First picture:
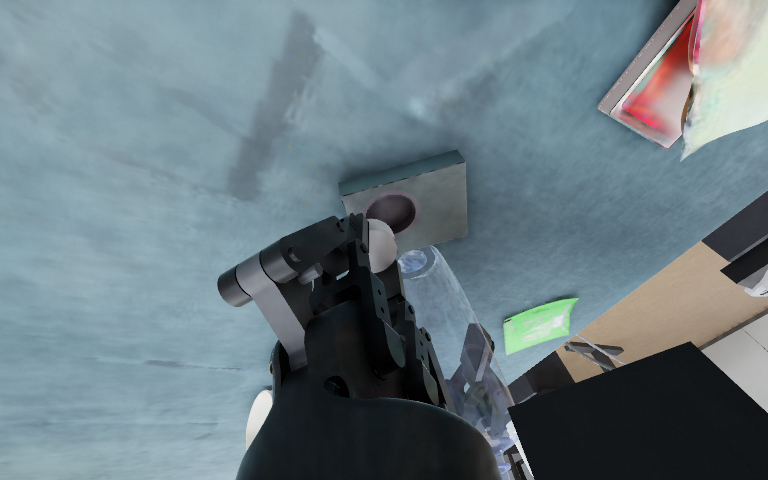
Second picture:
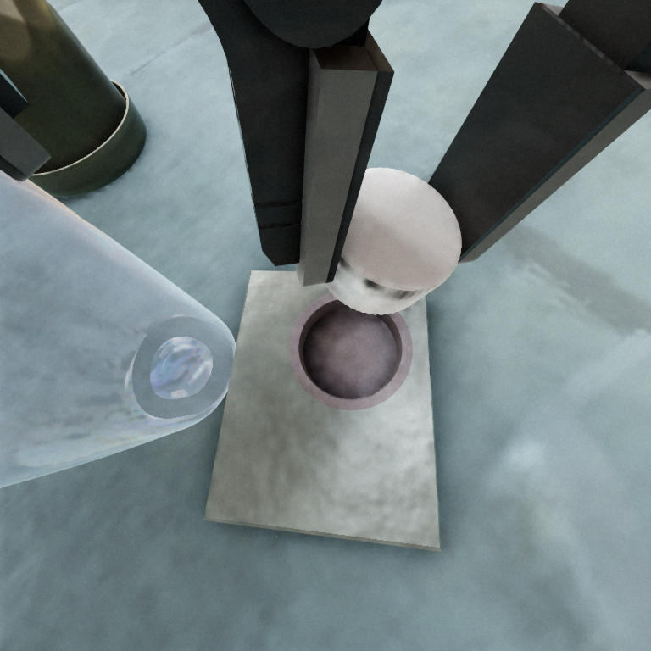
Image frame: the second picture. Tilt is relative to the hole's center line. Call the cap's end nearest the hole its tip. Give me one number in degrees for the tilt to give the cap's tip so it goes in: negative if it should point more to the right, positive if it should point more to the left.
-15°

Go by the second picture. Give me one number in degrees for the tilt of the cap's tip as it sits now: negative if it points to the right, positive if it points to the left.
+15°

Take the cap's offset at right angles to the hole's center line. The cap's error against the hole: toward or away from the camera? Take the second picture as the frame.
Away

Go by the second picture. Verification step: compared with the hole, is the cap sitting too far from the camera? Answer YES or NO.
YES

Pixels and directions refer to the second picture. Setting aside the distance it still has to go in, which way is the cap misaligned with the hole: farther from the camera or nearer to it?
Farther

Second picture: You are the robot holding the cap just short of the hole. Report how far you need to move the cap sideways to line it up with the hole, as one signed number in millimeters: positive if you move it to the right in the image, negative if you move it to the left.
-3.3 mm
